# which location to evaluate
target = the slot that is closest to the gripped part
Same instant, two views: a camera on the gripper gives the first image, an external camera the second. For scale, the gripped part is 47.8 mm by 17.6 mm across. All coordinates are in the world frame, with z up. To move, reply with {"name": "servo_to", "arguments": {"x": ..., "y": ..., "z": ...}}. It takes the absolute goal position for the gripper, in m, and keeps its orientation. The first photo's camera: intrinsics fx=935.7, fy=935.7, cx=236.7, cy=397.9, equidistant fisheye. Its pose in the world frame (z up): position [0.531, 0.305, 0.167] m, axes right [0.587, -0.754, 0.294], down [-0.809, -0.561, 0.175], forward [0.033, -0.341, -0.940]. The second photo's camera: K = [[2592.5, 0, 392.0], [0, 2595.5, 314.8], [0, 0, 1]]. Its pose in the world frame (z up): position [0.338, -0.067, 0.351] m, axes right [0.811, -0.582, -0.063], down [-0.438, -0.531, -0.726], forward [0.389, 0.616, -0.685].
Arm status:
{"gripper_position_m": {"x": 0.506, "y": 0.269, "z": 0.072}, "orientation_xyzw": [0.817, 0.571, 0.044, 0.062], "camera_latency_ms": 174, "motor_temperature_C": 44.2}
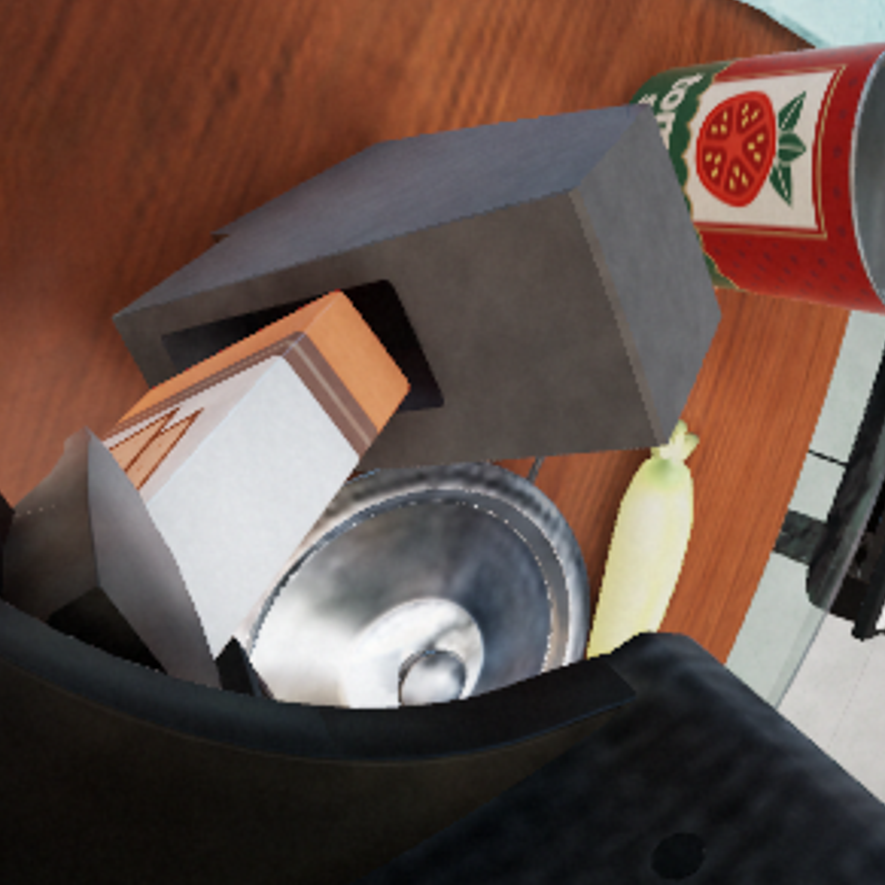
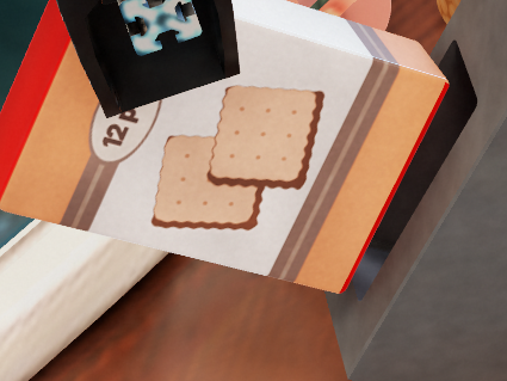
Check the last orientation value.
[0.817, 0.571, 0.044, 0.062]

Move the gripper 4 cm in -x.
{"name": "servo_to", "arguments": {"x": 0.466, "y": 0.269, "z": 0.072}}
